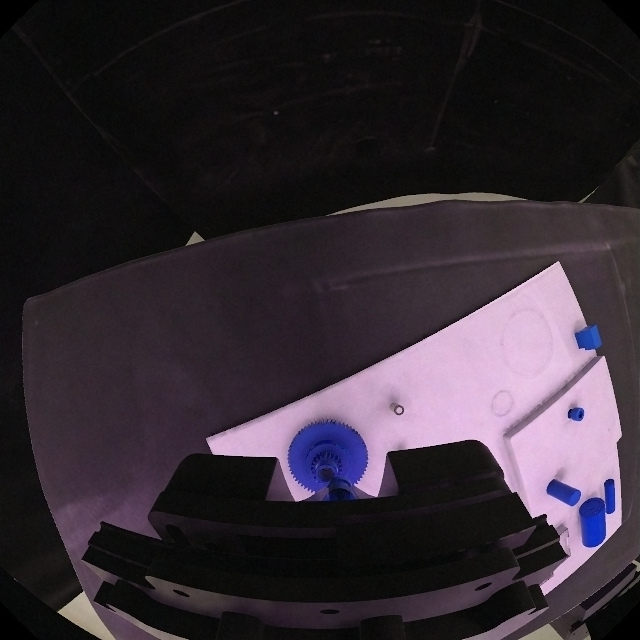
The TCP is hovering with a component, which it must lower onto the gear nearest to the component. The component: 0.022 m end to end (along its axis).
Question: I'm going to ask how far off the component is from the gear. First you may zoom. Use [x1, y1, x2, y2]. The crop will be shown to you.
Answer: [280, 420, 380, 520]
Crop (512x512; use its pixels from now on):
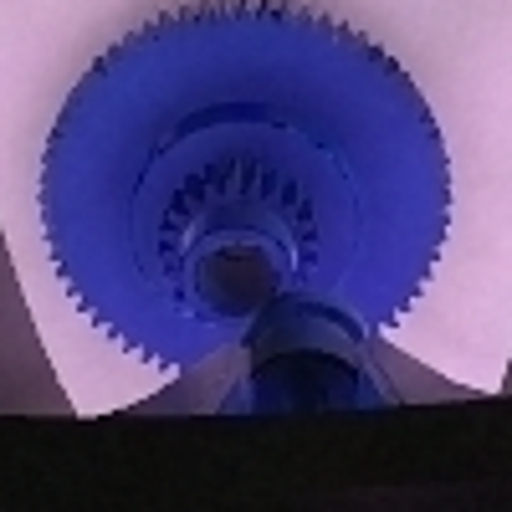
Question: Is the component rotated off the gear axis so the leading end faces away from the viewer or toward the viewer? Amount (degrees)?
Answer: Toward, 3°
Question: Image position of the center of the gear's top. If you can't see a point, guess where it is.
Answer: (236, 278)
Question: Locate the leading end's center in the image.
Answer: (304, 343)
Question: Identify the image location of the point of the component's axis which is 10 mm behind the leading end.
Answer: (304, 383)
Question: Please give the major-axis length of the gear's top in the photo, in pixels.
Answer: 119 px
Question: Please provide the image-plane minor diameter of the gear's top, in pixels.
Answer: 106 px
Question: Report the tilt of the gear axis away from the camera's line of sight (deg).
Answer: 21°
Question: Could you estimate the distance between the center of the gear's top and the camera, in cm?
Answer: 20.2 cm
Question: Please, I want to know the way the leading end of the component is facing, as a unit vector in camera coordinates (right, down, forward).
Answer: [0.06, 0.10, 0.99]
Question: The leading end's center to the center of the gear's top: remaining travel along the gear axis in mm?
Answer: 26 mm
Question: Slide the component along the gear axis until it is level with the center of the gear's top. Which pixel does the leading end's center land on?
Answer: (299, 266)
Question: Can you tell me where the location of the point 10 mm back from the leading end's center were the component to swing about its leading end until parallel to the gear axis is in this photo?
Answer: (306, 379)
